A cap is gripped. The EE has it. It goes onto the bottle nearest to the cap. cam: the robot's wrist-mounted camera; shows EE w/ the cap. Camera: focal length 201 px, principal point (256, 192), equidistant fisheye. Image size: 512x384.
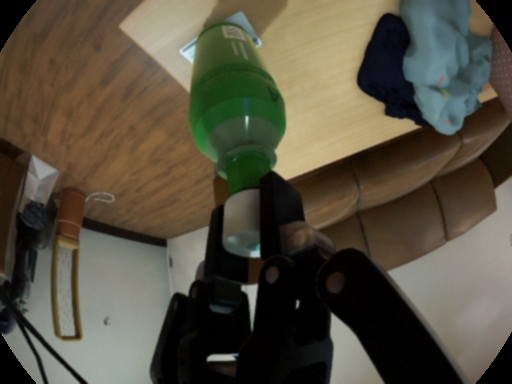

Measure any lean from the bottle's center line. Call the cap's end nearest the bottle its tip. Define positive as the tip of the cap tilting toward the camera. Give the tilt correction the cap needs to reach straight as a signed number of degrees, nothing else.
12

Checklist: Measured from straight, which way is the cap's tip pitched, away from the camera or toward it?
The tip is pitched 12° away from the camera.

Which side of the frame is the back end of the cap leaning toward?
Left

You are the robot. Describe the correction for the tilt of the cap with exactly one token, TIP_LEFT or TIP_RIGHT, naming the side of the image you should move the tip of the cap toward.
TIP_LEFT

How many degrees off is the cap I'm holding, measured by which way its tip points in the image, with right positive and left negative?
7°
